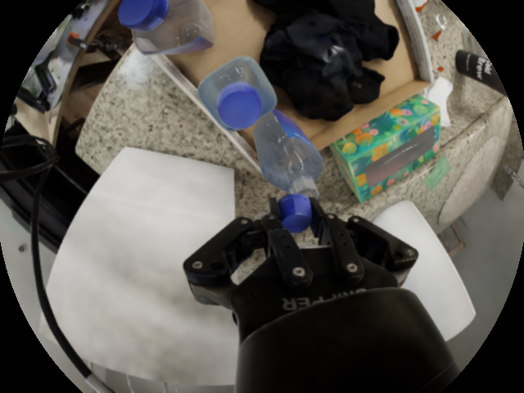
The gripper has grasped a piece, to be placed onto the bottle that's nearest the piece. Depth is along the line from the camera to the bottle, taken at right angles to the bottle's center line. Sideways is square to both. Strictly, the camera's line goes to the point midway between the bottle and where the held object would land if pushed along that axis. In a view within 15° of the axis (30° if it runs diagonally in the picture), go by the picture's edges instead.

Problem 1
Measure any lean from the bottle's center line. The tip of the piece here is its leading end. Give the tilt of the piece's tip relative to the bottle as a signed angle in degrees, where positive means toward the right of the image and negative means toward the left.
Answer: +5°

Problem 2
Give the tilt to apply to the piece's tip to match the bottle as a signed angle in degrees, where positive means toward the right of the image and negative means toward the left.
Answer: -5°

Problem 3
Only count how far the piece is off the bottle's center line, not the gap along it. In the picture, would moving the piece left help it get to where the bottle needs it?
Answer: No

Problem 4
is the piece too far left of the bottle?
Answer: yes

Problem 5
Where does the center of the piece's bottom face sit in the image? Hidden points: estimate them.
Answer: [292, 205]

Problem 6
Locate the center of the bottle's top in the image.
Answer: [306, 197]

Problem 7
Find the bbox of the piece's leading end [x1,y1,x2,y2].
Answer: [275, 192, 309, 217]

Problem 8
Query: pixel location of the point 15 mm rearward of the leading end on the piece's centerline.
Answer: [295, 218]

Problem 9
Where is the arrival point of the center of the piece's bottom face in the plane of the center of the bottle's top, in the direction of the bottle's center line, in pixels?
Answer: [291, 202]

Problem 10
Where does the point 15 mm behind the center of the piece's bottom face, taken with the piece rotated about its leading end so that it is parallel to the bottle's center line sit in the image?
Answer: [296, 218]
